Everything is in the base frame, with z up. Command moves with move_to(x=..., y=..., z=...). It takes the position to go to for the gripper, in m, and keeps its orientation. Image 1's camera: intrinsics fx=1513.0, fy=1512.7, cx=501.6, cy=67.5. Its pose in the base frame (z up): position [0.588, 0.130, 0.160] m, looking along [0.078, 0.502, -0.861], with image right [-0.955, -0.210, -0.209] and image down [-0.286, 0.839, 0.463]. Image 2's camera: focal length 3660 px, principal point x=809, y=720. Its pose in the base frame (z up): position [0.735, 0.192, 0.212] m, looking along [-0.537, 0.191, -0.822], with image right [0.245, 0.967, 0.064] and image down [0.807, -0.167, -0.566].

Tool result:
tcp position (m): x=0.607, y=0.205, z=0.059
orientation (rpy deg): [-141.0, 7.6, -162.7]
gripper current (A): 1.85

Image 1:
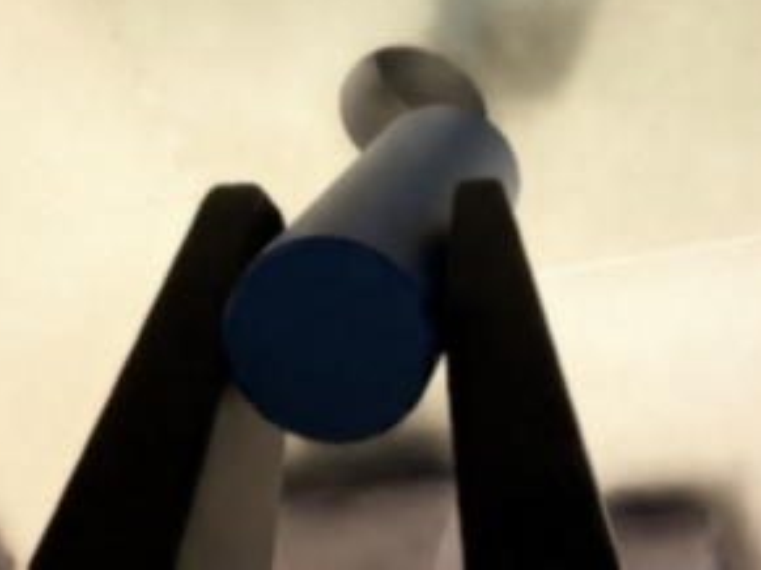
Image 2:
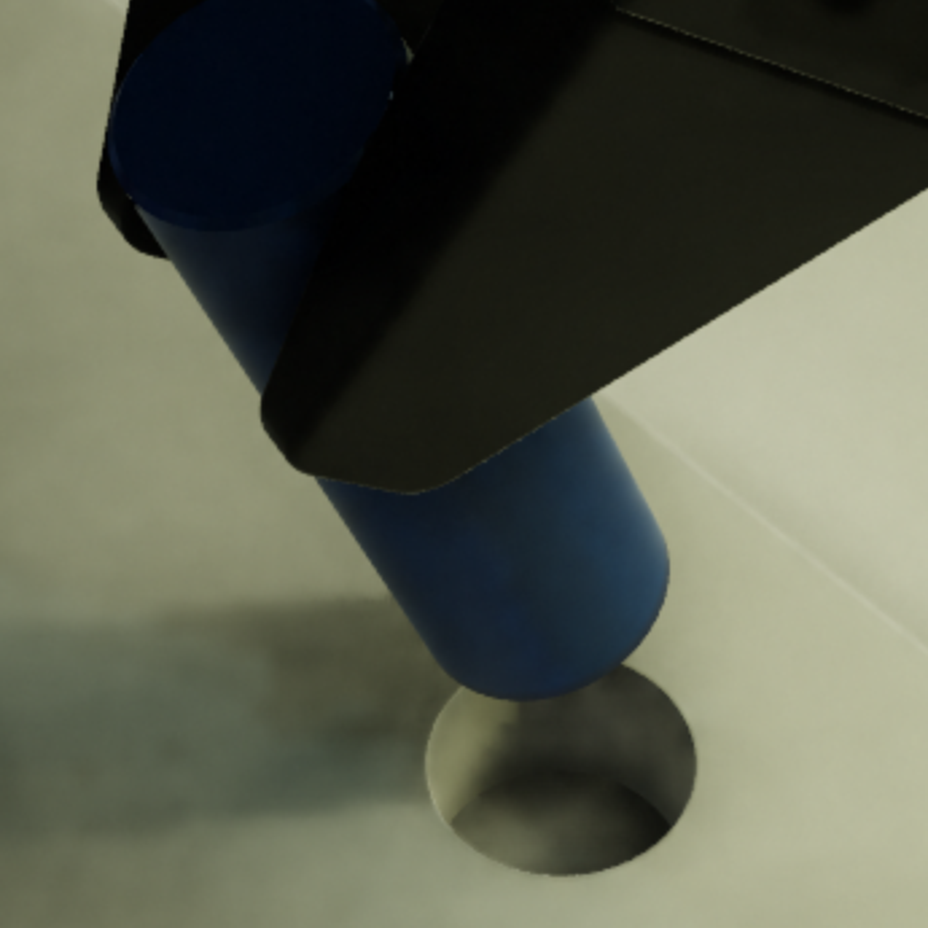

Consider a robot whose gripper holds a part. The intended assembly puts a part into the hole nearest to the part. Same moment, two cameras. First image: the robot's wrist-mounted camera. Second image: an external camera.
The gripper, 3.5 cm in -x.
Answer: move_to(x=0.572, y=0.205, z=0.059)
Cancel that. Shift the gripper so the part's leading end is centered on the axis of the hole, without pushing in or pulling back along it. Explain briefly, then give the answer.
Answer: Now at x=0.607, y=0.205, z=0.059
Move by x=0.006, y=0.000, z=0.000
x: 0.607 + 0.006 = 0.613
y: 0.205 + 0.000 = 0.205
z: 0.059 + 0.000 = 0.059
Answer: move_to(x=0.613, y=0.205, z=0.059)
